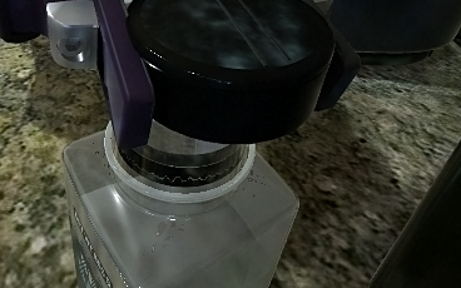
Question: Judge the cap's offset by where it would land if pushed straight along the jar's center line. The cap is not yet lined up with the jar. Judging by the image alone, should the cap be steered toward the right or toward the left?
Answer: Toward the left

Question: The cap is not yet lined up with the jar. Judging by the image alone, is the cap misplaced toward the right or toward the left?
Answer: Toward the right

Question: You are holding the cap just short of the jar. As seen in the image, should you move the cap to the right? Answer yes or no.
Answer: No

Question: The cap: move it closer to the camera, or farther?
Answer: Farther
